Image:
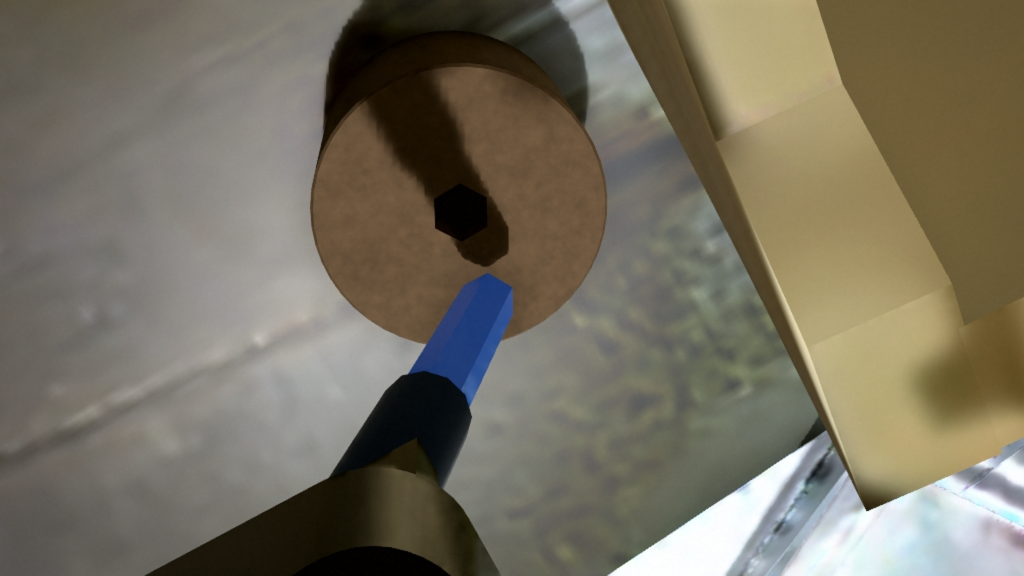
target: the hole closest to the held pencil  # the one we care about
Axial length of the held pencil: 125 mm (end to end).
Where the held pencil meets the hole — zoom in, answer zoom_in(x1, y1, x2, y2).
zoom_in(310, 120, 620, 430)
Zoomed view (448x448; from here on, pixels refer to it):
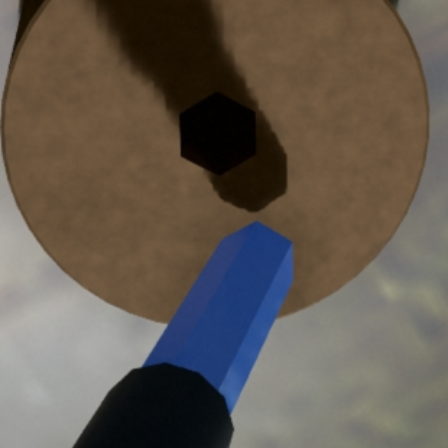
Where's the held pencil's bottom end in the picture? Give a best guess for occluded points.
(257, 259)
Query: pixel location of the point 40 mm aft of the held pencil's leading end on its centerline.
(180, 402)
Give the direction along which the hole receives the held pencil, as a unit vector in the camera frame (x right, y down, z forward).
[-0.10, -0.36, 0.93]
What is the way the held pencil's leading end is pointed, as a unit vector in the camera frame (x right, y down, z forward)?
[0.16, -0.32, 0.94]
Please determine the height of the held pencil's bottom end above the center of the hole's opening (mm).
14.4 mm
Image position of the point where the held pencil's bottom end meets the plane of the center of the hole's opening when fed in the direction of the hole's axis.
(248, 216)
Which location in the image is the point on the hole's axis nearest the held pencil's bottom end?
(225, 173)
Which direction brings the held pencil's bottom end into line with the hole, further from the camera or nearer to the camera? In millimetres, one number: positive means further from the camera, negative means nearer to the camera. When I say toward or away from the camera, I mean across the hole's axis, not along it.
-11.0
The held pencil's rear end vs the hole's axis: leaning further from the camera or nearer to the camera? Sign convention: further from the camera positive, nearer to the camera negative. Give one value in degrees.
-5
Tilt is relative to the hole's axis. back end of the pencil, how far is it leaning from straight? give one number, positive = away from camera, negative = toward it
-5°
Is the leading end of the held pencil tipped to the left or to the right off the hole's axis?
right
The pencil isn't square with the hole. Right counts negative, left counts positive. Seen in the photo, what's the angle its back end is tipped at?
14°
